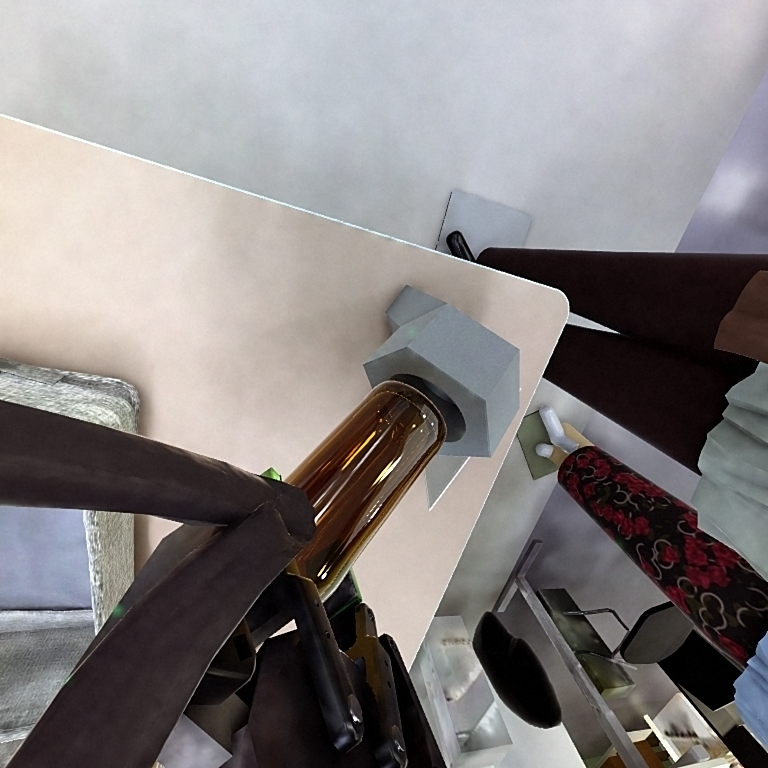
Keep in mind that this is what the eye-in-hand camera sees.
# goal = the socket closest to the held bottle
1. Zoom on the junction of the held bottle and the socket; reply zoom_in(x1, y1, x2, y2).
zoom_in(290, 270, 560, 540)
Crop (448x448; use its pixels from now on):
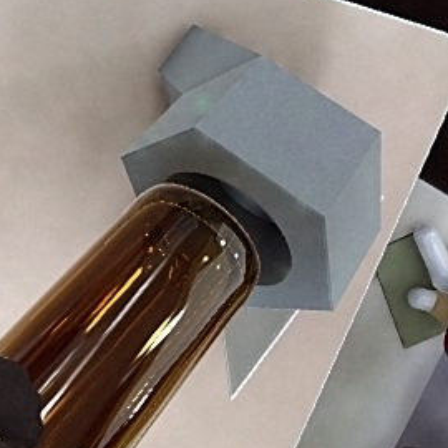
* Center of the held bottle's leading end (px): [204, 232]
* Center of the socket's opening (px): [221, 231]
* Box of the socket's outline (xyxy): [158, 171, 291, 286]
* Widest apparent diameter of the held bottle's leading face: 133 px
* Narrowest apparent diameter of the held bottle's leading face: 61 px
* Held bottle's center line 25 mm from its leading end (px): [162, 280]
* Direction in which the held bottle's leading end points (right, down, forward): [0.62, -0.64, 0.46]
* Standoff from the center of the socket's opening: 2.4 mm
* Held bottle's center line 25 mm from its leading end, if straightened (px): [165, 281]
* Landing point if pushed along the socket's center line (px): [207, 227]
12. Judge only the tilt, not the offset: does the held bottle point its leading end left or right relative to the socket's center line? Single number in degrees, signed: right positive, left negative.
2
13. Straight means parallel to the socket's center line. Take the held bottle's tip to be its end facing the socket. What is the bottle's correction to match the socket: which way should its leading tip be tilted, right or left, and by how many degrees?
Left, 2 degrees
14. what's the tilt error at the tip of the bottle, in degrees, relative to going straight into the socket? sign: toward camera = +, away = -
+2°
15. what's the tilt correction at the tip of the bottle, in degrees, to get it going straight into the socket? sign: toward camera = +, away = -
-2°
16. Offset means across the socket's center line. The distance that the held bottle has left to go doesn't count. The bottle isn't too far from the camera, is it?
Yes, it is.
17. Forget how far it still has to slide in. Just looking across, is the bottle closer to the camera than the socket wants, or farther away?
farther away
